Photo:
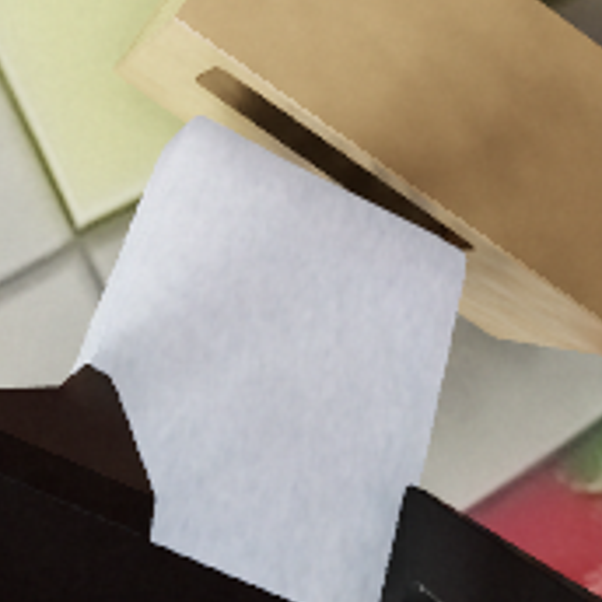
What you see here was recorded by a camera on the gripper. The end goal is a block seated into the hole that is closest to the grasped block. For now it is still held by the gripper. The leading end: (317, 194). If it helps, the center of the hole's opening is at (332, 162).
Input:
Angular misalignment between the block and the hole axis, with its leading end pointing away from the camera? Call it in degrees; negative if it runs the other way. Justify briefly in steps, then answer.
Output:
If it were straight, the block would be seen about 78° from end-on
It's seen about 64° from end-on
Its tail end leans 78 - 64 = 14° closer to the camera, so its leading end points farther from the camera
So: 14
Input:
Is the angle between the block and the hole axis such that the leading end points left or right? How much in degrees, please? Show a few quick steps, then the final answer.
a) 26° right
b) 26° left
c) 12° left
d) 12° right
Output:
Leading end at (317, 194)
50 mm back along its center line: (218, 514)
If it were straight, that would be at (148, 484)
The difference has a component of 72.5 px right
At about 7.14 px/mm, that's 72.5 / 7.14 = 10.2 mm
Its tail end leans asin(10.2 / 50) = 12° that way, so its leading end points left
So: c
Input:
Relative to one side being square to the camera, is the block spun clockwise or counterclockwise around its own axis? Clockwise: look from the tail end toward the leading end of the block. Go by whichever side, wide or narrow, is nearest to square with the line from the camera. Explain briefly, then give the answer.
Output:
Across its leading end, its midline runs from (180, 124) to (446, 261)
Square to the camera, that would run from (170, 146) to (467, 244)
So it's rolled about 20° clockwise
So: Clockwise
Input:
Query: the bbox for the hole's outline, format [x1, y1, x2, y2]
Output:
[190, 64, 482, 250]
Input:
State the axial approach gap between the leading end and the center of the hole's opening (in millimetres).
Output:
6.0
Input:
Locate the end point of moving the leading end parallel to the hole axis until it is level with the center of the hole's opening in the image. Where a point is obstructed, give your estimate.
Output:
(335, 163)
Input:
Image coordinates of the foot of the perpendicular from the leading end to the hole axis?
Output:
(314, 193)
